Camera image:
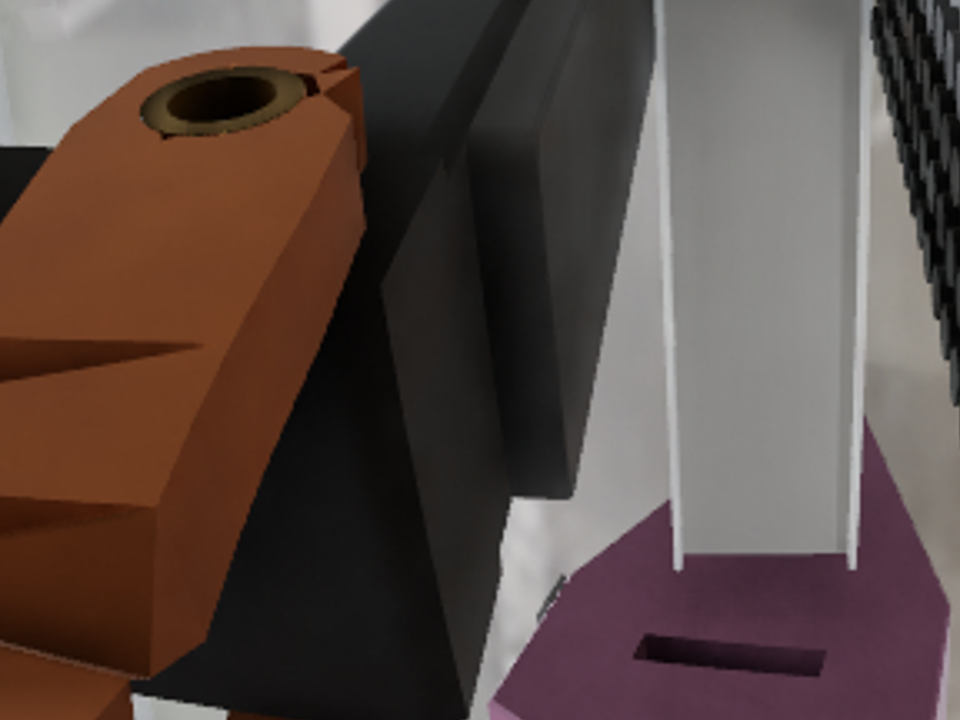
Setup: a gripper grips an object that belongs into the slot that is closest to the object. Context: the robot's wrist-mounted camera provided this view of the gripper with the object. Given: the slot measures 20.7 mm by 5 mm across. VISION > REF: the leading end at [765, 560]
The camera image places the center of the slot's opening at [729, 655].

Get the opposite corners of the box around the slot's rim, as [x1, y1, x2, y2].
[631, 633, 827, 677]
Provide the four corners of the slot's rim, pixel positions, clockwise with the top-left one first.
[644, 633], [827, 650], [819, 677], [631, 659]
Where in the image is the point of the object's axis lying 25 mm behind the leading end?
[765, 364]
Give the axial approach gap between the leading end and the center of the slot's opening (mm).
10.1
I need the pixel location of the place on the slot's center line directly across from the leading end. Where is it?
[724, 581]
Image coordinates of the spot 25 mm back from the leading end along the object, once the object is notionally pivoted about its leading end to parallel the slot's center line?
[756, 353]
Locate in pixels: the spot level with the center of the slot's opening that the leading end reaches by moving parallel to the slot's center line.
[768, 633]
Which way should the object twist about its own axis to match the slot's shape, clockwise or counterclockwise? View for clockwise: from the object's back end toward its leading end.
clockwise
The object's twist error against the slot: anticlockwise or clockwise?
The twist error is anticlockwise.
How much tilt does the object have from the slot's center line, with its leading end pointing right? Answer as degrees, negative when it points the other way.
-2
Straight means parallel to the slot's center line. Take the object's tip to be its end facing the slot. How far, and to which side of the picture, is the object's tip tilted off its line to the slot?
2° to the left
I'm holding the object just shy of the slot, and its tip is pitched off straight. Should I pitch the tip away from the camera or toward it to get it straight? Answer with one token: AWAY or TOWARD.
TOWARD
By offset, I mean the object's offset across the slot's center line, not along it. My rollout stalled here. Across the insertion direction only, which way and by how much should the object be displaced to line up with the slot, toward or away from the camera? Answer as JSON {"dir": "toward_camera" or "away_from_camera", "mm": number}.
{"dir": "toward_camera", "mm": 4.0}
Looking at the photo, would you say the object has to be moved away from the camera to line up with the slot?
No
